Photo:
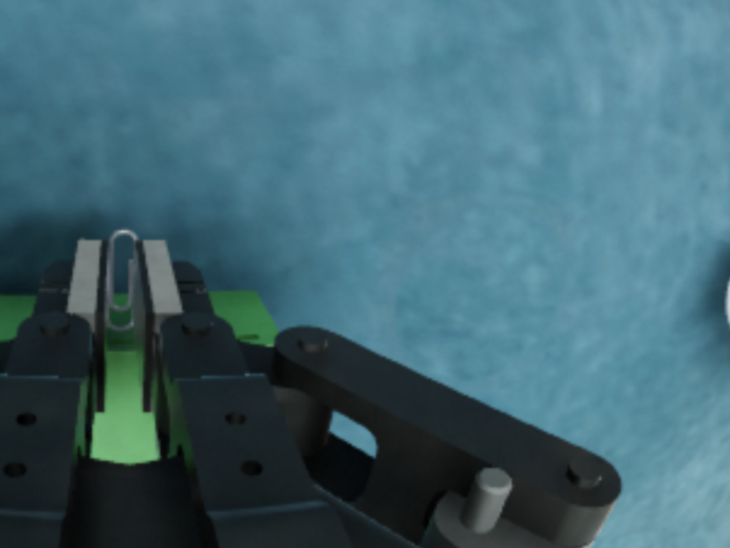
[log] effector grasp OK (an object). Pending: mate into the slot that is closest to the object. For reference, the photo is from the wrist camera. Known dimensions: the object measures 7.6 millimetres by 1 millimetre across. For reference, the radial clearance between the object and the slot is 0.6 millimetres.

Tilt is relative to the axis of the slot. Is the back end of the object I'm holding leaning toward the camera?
Yes.
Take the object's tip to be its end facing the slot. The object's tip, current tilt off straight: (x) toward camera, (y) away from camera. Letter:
y
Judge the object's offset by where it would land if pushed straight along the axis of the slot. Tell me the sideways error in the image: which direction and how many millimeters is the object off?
Left, 0.9 mm
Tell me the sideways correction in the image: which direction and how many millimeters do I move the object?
Right, 0.9 mm
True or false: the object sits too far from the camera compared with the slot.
True
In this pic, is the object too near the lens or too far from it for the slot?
Too far
